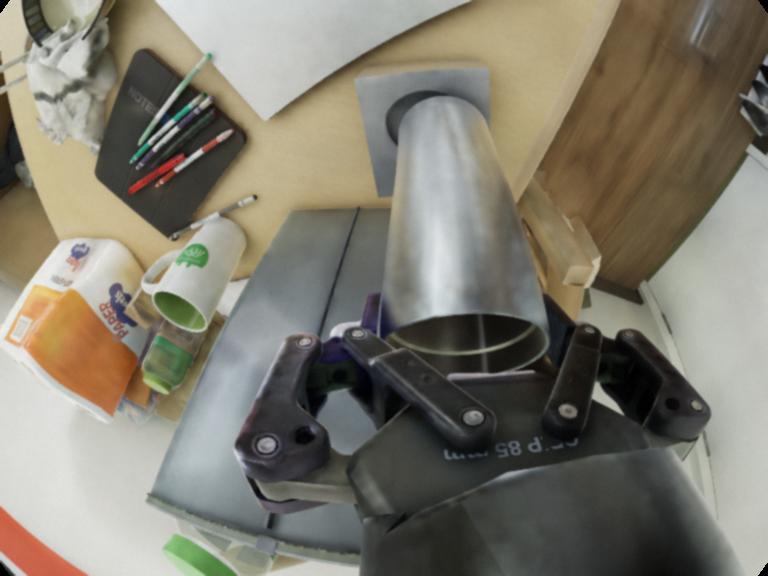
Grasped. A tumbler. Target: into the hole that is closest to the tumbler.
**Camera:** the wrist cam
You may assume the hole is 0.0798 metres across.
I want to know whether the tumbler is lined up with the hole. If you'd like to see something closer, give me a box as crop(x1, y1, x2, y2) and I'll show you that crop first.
crop(250, 60, 650, 460)
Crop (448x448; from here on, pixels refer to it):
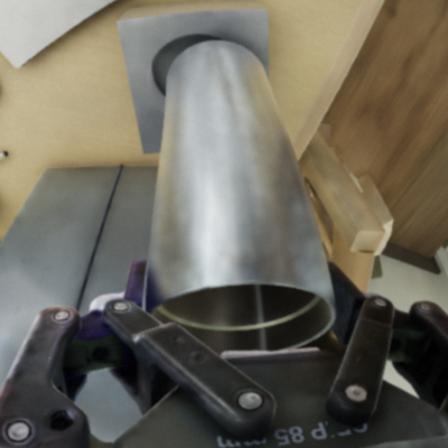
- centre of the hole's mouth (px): [199, 83]
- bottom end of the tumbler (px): [216, 83]
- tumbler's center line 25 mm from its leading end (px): [219, 101]
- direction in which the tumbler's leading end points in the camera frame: [0.07, -0.84, 0.55]
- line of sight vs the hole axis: 21 deg
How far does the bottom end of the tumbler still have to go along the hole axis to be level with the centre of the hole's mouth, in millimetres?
Unclear at this size: roughly 0 to 16 mm. A closer look would help.
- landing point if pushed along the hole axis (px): [216, 80]
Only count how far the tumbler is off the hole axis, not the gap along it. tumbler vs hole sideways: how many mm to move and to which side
13.2 mm, left
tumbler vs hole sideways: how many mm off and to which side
13.2 mm, right
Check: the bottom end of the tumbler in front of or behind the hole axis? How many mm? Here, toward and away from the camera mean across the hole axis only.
1.3 mm in front
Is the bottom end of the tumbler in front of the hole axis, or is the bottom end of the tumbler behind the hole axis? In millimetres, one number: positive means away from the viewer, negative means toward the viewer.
-1.3
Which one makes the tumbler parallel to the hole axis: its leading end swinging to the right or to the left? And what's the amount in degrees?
1 deg right
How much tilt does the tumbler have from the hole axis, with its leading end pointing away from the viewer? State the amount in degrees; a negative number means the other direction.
-9
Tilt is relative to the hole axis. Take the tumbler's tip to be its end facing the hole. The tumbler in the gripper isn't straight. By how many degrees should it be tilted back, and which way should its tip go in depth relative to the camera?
9°, tip away from the camera
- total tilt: 9 deg
